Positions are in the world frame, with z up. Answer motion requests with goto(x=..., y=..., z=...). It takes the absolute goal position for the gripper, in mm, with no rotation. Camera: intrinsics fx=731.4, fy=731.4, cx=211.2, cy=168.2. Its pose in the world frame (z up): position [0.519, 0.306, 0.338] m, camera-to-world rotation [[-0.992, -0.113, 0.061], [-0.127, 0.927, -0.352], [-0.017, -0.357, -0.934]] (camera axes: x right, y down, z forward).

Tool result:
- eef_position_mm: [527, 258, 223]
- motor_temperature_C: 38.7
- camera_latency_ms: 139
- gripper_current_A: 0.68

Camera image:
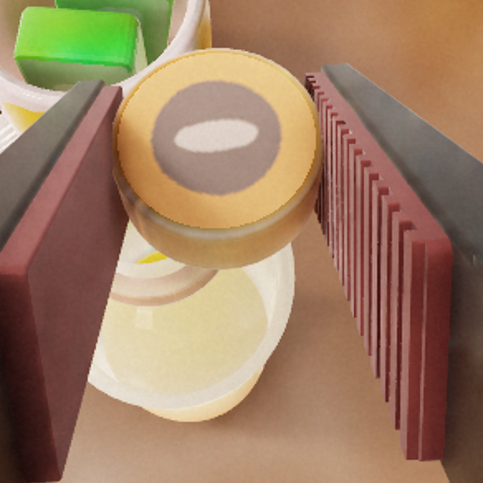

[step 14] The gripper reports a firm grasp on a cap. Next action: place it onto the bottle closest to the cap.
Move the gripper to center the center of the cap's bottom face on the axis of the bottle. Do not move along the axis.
goto(x=542, y=258, z=223)
